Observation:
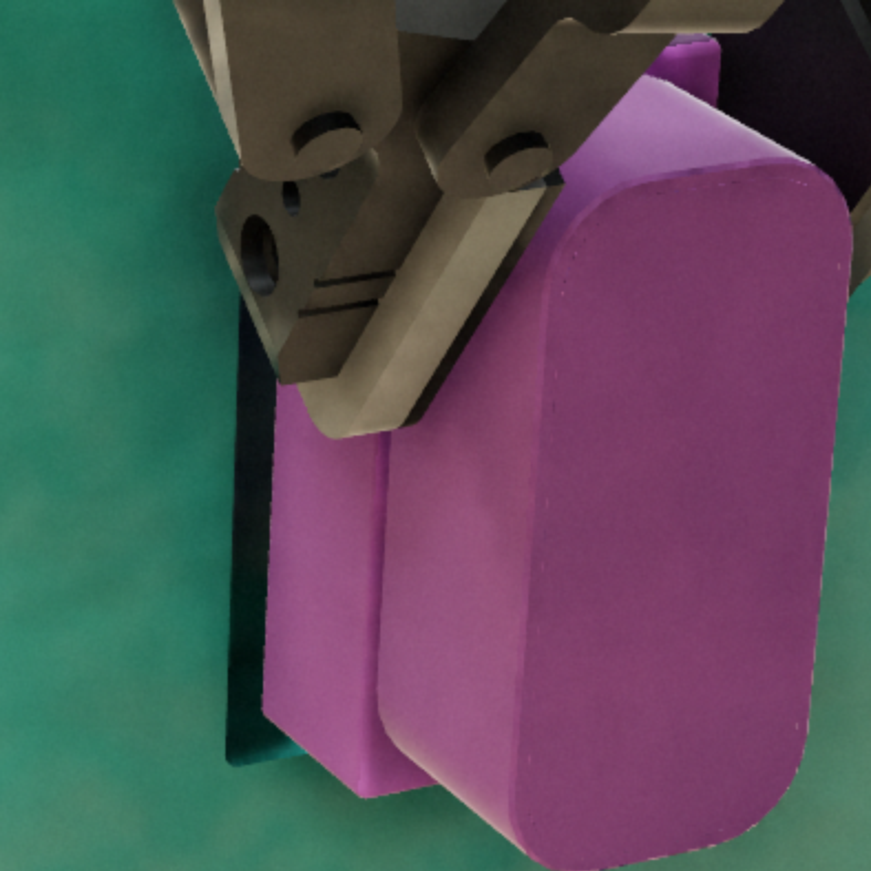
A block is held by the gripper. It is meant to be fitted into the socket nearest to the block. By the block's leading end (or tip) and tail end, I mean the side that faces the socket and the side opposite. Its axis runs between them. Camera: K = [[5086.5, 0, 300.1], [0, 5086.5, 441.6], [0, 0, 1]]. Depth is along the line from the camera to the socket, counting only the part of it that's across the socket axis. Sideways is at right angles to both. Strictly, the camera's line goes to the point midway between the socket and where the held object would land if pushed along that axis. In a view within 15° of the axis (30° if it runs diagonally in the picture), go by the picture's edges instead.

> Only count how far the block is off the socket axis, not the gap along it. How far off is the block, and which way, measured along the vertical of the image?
2.0 mm toward the top
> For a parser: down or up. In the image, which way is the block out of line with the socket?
up
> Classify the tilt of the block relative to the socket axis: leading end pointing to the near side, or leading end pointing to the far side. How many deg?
Near side, 1.4 degrees
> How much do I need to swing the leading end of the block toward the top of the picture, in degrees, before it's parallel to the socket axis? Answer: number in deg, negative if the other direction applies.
-0.6
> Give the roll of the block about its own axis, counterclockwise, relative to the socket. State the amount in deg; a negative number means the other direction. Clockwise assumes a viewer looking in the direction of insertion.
0.0
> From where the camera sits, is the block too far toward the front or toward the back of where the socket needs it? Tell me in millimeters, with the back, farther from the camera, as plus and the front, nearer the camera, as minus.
-2.0 mm
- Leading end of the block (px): (434, 352)
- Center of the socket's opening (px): (421, 372)
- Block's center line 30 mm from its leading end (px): (620, 481)
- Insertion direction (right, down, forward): [-0.46, -0.34, 0.82]
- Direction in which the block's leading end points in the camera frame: [-0.48, -0.36, 0.80]
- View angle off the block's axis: 37.1 degrees
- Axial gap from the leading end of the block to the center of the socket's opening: 2.7 mm
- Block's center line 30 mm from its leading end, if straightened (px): (616, 474)
